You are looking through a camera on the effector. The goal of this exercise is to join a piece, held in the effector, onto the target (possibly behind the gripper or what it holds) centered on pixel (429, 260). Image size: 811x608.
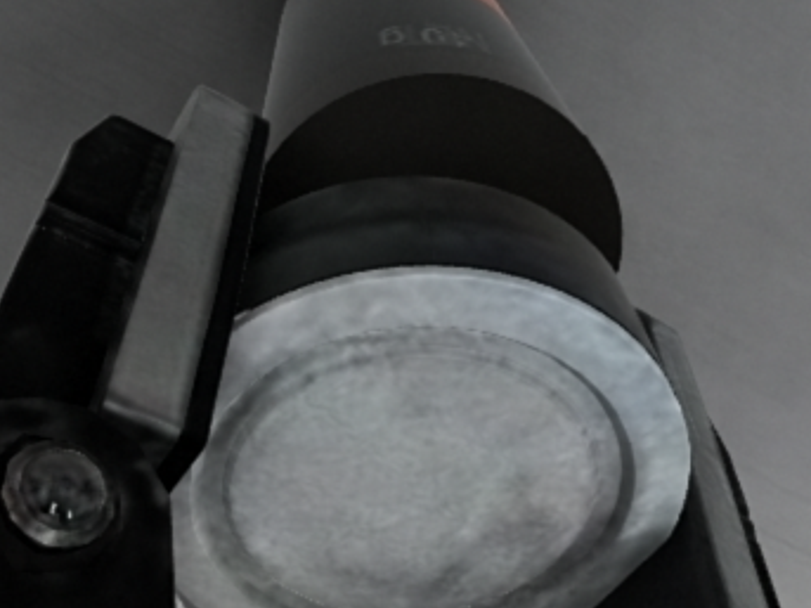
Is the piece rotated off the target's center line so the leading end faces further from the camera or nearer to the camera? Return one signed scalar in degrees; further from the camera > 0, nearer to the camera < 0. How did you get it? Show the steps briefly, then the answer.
If it were straight, the piece would be seen about 35° from end-on
It's seen about 40° from end-on
Its rear end leans 40 - 35 = 5° further from the camera, so its leading end points nearer to the camera
Final answer: -5

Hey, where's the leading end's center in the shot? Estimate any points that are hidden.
(397,390)

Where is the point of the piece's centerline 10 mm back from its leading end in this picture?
(407,475)

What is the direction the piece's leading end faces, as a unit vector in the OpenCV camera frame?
[-0.01, -0.55, 0.84]

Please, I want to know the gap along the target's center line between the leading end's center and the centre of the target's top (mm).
23.0 mm

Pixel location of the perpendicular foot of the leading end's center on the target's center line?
(453,385)

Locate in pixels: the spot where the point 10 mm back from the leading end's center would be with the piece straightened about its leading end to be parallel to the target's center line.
(405,467)

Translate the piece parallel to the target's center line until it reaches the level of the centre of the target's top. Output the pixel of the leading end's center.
(385,264)
